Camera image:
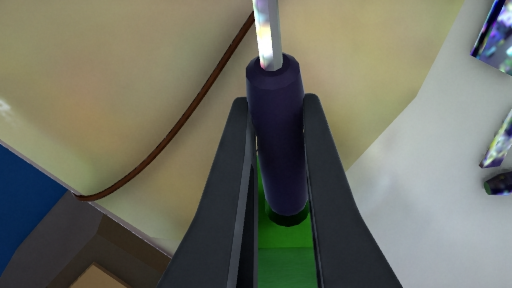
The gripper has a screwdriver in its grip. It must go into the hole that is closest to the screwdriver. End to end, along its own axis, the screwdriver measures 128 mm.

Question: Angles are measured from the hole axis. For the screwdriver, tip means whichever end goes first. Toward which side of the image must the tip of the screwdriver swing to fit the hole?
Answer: Left
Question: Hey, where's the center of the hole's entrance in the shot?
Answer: [287, 205]
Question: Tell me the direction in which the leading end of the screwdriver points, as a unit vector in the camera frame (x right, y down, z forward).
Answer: [0.11, 0.63, 0.77]
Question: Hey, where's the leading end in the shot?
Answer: [287, 201]
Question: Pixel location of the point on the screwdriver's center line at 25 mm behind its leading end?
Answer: [282, 150]
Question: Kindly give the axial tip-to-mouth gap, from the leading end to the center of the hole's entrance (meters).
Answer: 0.0032 m
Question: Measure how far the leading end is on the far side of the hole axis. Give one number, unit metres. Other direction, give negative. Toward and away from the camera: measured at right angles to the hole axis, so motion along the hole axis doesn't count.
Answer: -0.0002
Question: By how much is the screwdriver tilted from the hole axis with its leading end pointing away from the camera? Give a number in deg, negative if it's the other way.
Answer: -4
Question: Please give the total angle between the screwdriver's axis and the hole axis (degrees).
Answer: 7°
